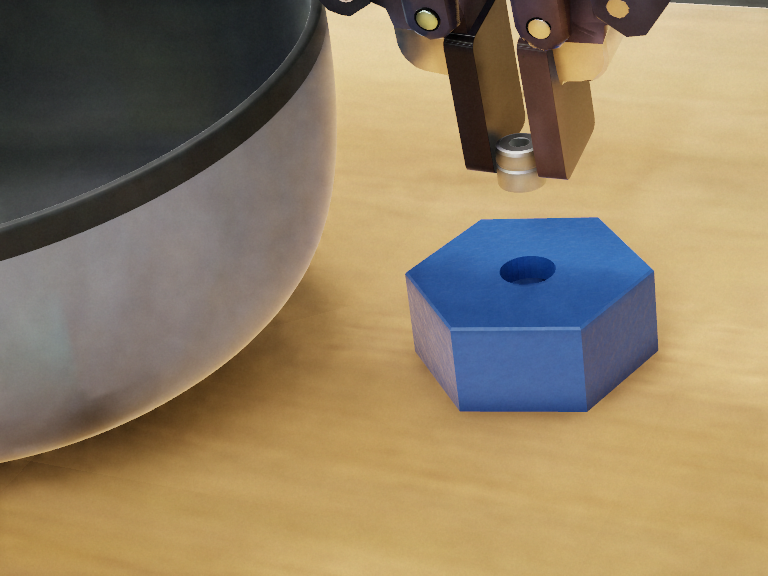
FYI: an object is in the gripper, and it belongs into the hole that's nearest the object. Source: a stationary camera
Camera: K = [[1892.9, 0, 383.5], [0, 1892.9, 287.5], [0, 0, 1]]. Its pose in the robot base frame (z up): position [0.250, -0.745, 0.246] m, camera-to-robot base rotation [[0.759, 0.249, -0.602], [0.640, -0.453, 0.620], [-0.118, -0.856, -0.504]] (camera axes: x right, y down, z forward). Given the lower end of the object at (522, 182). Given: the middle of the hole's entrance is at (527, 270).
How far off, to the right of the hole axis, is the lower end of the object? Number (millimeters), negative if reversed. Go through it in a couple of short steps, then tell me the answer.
Lower end at (522, 182), hole at (527, 270)
Gap along the axis ≈ 25.0 mm
Pushed straight in, it lands at (531, 276)
Its miss has a component of 2.8 px right
Scale that way ≈ 4.28 px/mm
Offset = 2.8 / 4.28 = 0.7 mm
Answer: 0.7
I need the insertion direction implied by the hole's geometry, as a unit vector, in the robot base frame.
[0.00, 0.00, -1.00]
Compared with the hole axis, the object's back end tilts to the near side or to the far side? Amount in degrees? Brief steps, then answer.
If it were straight, the object would be seen about 62° from end-on
It's seen about 63° from end-on
Its back end leans 63 - 62 = 1° to the far side, so its lower end points to the near side
Answer: Far side, 1 degree
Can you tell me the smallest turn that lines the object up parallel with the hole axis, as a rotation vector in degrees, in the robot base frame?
[1, 0, 0]
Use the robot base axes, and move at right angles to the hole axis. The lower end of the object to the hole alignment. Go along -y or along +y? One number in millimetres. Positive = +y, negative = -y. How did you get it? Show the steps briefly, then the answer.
Move right ≈ -0.6 mm, along [0.78, 0.63, 0.00]
Move to the far side ≈ 3.3 mm, along [-0.63, 0.78, 0.00]
y: -0.6 × 0.63 + 3.3 × 0.78 = 2.2 mm
Answer: 2.2
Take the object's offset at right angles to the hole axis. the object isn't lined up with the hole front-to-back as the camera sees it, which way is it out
forward, toward the camera
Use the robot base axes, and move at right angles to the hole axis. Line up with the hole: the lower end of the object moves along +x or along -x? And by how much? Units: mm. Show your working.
Move right ≈ -0.6 mm, along [0.78, 0.63, 0.00]
Move to the far side ≈ 3.3 mm, along [-0.63, 0.78, 0.00]
x: -0.6 × 0.78 + 3.3 × -0.63 = -2.5 mm
Answer: -x, 2.5 mm
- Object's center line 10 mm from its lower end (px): (519, 142)
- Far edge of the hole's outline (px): (526, 256)
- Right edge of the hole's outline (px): (555, 267)
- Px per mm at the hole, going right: 4.3
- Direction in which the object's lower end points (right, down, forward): [0.10, 0.86, 0.50]
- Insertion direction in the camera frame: [0.12, 0.86, 0.50]
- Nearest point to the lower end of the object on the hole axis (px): (518, 175)
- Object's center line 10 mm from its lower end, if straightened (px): (518, 142)
